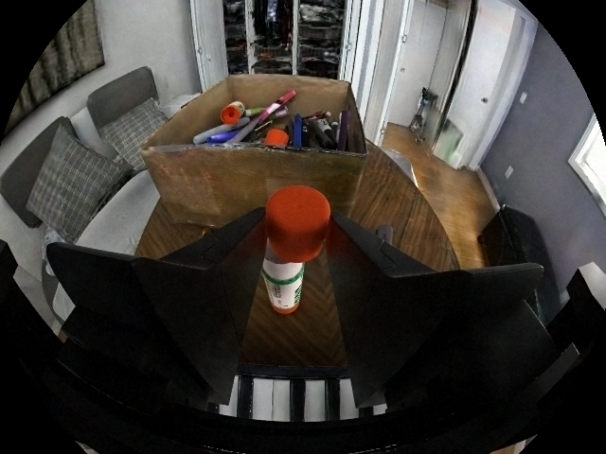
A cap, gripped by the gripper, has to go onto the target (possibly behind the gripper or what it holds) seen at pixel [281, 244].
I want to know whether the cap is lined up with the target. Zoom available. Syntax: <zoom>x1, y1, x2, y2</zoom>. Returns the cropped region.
<zoom>210, 170, 340, 300</zoom>
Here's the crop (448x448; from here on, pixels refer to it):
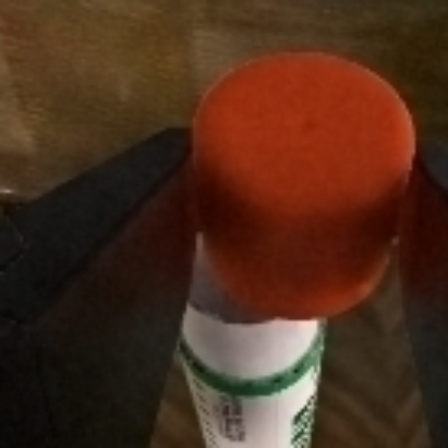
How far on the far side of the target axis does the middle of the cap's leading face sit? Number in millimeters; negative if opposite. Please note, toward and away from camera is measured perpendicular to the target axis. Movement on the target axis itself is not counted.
-2
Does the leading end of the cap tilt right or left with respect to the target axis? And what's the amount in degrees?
Left, 0.5°
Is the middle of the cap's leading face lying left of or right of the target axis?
Right
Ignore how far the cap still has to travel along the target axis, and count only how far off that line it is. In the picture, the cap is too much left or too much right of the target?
Too much right
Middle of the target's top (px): [245, 255]
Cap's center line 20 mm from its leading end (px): [303, 141]
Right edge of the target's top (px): [324, 255]
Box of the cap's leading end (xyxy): [202, 164, 390, 321]
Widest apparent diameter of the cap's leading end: 188 px
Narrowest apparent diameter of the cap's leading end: 156 px
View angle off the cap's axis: 33.8°
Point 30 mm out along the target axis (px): [239, 116]
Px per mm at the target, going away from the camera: 5.8
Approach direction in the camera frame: [-0.05, 0.59, 0.80]
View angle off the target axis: 31.9°
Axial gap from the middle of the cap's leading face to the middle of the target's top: 8 mm
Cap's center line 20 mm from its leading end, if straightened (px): [301, 141]
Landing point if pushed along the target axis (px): [295, 267]
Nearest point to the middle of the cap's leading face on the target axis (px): [244, 225]
